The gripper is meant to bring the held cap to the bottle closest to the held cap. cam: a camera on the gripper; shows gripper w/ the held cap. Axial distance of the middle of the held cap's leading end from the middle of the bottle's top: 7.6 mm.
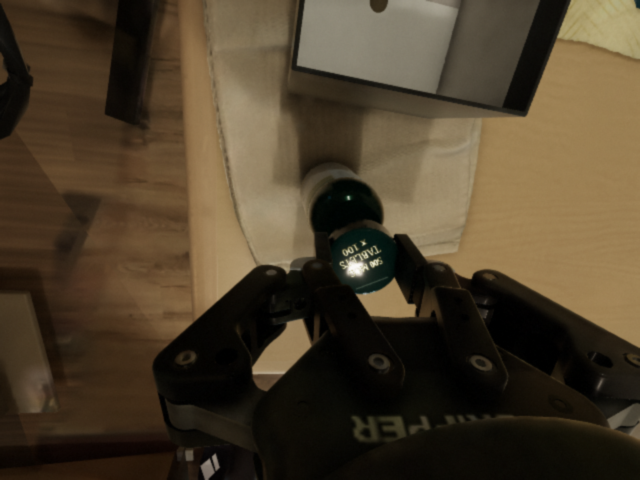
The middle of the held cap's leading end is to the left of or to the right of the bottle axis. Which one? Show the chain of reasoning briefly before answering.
Leading end at (359, 252), bottle at (355, 230)
Gap along the axis ≈ 7.6 mm
Pushed straight on, it lands at (356, 246)
Its miss has a component of 1.8 px to the right
Scale that way ≈ 1.68 px/mm
Offset = 1.8 / 1.68 = 1.1 mm
=> right
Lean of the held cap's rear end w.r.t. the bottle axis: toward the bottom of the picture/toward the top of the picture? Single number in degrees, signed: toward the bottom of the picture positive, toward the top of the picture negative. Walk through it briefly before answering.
Leading end at (359, 252)
10 mm back along its center line: (362, 260)
If it were straight, that would be at (364, 259)
The difference has a component of 0.6 px toward the bottom of the picture
At about 1.69 px/mm, that's 0.6 / 1.69 = 0.4 mm
Its rear end leans asin(0.4 / 10) = 2° that way, so its leading end points toward the top of the picture
=> 2
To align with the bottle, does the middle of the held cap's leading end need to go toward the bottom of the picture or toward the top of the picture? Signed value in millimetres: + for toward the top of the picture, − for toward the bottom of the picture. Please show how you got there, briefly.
Leading end at (359, 252), bottle at (355, 230)
Gap along the axis ≈ 7.6 mm
Pushed straight on, it lands at (356, 246)
Its miss has a component of 16.6 px toward the bottom of the picture
Scale that way ≈ 1.6 px/mm
Offset = 16.6 / 1.6 = 10.4 mm
=> 10.4
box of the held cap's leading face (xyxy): [324, 218, 395, 282]
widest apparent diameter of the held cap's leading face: 71 px
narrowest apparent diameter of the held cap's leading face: 63 px
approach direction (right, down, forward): [-0.12, -0.37, 0.92]
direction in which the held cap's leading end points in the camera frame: [0.00, -0.40, 0.91]
